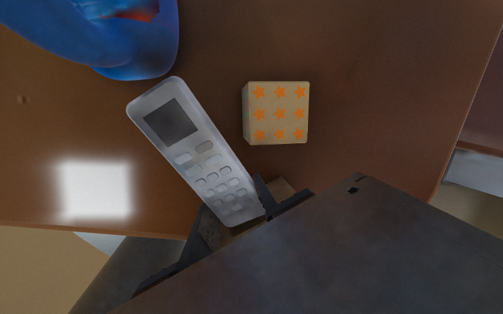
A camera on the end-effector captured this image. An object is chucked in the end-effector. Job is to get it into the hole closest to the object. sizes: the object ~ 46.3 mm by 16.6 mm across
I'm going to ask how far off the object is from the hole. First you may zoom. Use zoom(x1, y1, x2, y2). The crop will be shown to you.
zoom(90, 74, 330, 314)
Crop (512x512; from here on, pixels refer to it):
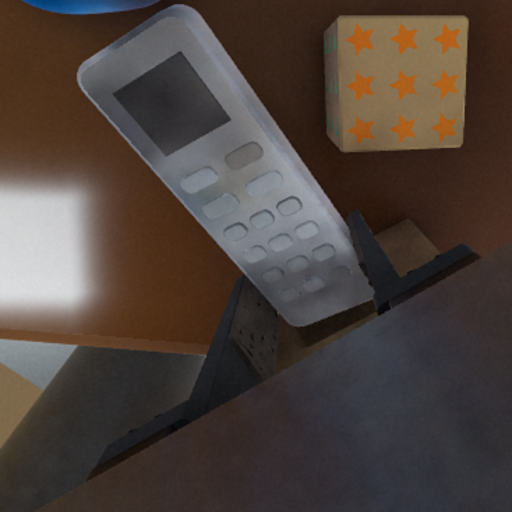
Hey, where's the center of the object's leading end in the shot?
(339, 302)
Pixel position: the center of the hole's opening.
(343, 314)
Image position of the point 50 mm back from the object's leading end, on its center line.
(277, 224)
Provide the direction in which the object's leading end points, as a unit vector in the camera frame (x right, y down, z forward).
[0.48, 0.75, 0.45]
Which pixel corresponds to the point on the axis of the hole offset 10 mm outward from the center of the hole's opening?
(333, 296)
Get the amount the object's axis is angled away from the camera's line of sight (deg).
50.4°
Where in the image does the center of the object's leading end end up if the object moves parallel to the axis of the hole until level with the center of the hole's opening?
(342, 308)
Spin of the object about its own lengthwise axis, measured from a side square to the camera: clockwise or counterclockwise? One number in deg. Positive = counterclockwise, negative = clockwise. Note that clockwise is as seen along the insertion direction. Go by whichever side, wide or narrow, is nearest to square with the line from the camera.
-27.2
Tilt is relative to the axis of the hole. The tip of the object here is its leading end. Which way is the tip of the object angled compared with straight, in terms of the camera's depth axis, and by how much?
Away from the camera, 10.4°
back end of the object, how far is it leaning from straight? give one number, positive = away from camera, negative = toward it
-10.4°
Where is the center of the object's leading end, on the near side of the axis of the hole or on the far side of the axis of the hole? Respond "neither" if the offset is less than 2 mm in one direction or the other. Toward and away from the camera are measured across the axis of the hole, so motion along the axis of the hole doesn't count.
far side
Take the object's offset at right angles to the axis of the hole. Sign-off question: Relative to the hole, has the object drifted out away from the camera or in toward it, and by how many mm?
Out away from the camera, 4.2 mm
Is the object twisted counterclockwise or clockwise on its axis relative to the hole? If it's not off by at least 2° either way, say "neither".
clockwise
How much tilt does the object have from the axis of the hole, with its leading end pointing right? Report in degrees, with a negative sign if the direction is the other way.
7.2
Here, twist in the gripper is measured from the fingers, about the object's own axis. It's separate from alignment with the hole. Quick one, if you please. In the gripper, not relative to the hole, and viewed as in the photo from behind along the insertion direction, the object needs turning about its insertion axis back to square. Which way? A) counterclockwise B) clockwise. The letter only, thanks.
A
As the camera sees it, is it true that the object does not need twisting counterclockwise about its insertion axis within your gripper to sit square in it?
No
